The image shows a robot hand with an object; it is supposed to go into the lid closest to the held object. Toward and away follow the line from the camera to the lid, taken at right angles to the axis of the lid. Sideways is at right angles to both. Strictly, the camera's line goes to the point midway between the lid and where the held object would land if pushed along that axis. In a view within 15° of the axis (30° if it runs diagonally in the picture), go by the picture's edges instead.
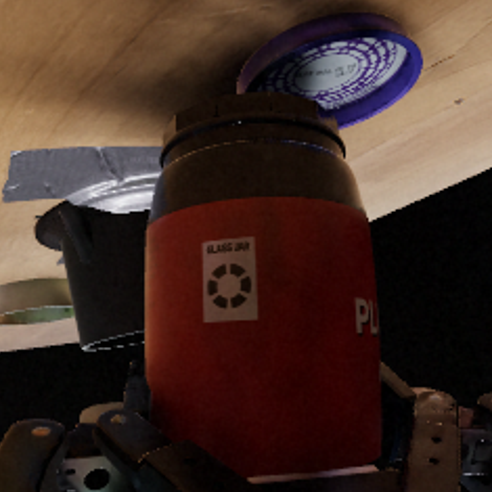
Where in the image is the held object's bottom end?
(250, 134)
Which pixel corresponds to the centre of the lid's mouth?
(333, 90)
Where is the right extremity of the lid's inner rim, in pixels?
(413, 68)
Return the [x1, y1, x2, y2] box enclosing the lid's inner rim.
[251, 39, 413, 131]
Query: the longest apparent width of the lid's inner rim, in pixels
170 px
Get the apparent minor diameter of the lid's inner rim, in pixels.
80 px
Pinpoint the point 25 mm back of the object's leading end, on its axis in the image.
(255, 203)
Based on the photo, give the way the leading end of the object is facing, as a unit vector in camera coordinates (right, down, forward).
[-0.01, -0.99, 0.17]
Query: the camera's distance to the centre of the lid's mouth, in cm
17.6 cm
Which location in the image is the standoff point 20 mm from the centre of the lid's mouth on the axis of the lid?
(353, 141)
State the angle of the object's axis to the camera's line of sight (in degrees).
64°
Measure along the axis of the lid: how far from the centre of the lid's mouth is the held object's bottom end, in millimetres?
7.0 mm
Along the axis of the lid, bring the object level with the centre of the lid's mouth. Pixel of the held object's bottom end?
(245, 116)
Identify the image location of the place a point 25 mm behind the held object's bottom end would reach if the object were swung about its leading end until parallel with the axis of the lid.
(270, 201)
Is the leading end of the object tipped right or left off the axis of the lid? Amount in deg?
right, 11°
